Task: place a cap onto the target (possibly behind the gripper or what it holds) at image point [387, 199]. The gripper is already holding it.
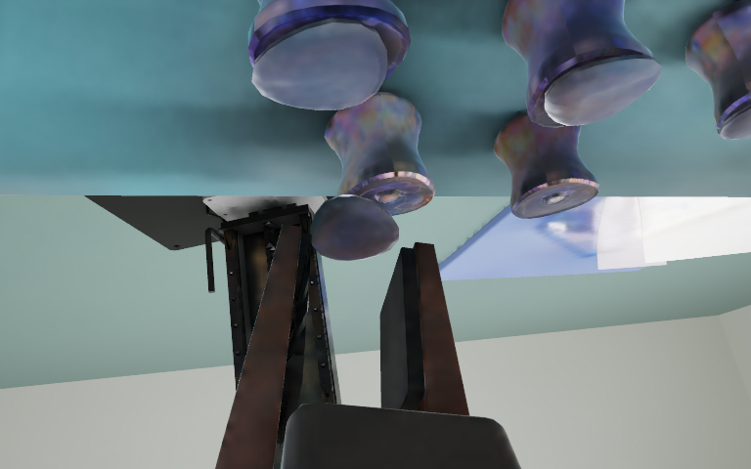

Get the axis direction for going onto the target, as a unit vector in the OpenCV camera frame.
[-0.16, -0.92, 0.35]
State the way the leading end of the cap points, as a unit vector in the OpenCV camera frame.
[-0.01, -0.70, 0.71]
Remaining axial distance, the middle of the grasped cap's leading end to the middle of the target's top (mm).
6.1 mm
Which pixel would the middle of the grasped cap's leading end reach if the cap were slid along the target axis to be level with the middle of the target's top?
(348, 203)
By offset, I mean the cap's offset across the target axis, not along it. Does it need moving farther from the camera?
Yes.
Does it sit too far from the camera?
No.
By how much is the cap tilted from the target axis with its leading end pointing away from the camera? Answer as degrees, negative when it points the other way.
25.4
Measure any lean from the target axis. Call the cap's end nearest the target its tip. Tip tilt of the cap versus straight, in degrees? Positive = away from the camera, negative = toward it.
+25.4°
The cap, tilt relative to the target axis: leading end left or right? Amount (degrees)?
right, 6.4 degrees
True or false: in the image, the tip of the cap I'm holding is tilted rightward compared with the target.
True
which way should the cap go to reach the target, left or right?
right
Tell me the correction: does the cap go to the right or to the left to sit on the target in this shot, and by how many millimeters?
To the right, 9.0 millimeters
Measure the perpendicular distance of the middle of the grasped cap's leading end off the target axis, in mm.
9.1 mm
